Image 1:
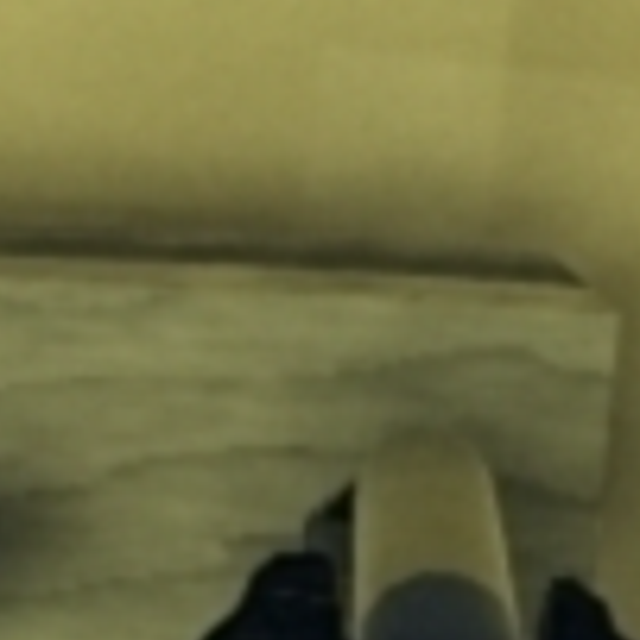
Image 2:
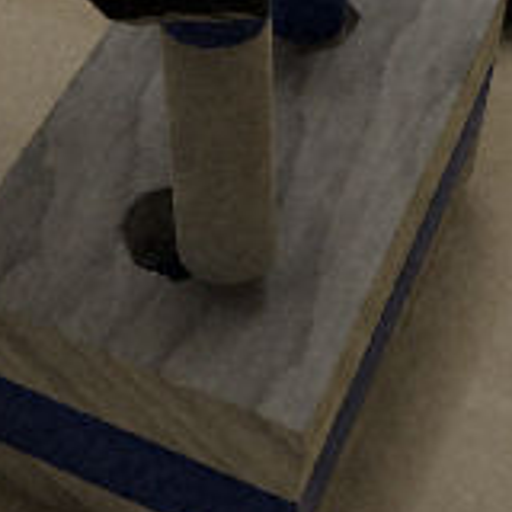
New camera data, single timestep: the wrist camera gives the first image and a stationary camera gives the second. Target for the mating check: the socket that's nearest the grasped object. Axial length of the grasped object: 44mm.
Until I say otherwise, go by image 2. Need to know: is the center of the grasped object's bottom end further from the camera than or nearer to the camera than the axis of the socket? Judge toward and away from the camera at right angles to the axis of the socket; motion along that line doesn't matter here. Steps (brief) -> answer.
Image 2: leading end at (226, 248), socket at (179, 230)
Image 1: leading end at (423, 487), socket at (380, 553)
Let g be the gap along the axis, d the offset away from image 2's camera, and s the offset to the right in image 2
s ≈ 4.3 mm
In image 2 it looks -1.5 mm out along the axis: 0.63 g + 0.78 d - 0.02 s = -1.5
In image 1 it looks 3.8 mm across the axis (right is positive): -1.0 d - 0.09 s = 3.8
Solving: g = 2.9 mm, d = -4.2 mm
Answer: Nearer
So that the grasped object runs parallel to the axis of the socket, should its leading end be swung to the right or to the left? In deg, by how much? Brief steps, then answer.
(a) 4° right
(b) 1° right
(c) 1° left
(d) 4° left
Leading end at (226, 248)
20 mm back along its center line: (217, 79)
If it were straight, that would be at (233, 92)
The difference has a component of 16.5 px to the left
At about 12.42 px/mm, that's 16.5 / 12.42 = 1.3 mm
Its tail end leans asin(1.3 / 20) = 4° that way, so its leading end points to the right
Answer: d
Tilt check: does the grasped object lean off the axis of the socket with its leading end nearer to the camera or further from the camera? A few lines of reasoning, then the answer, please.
Leading end at (226, 248)
20 mm back along its center line: (217, 79)
If it were straight, that would be at (233, 92)
The difference has a component of 13.6 px further from the camera
At about 8.85 px/mm, that's 13.6 / 8.85 = 1.5 mm
Its tail end leans asin(1.5 / 20) = 4° that way, so its leading end points nearer to the camera
Answer: Nearer
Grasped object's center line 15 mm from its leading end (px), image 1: (430, 567)
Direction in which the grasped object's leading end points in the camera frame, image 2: [0.11, 0.80, 0.59]
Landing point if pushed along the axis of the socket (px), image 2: (225, 269)
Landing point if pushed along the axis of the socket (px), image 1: (419, 477)
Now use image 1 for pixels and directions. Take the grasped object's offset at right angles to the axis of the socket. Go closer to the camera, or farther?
Farther.
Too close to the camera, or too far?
Too close.
